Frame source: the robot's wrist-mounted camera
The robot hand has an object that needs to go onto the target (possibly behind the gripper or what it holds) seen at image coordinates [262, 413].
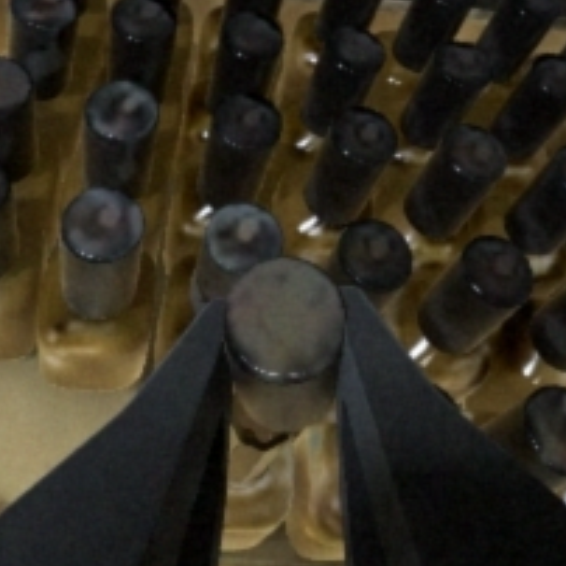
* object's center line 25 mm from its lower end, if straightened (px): (326, 316)
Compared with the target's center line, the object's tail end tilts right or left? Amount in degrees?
left, 12 deg
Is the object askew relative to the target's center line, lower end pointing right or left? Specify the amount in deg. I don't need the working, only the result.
right, 12 deg
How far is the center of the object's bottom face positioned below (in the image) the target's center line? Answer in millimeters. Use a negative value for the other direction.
0.0
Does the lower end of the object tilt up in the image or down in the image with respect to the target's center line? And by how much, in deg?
up, 4 deg
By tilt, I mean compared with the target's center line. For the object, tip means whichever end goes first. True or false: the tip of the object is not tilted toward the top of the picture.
False
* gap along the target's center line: 19.9 mm
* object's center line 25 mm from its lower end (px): (284, 326)
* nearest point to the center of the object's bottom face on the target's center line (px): (286, 377)
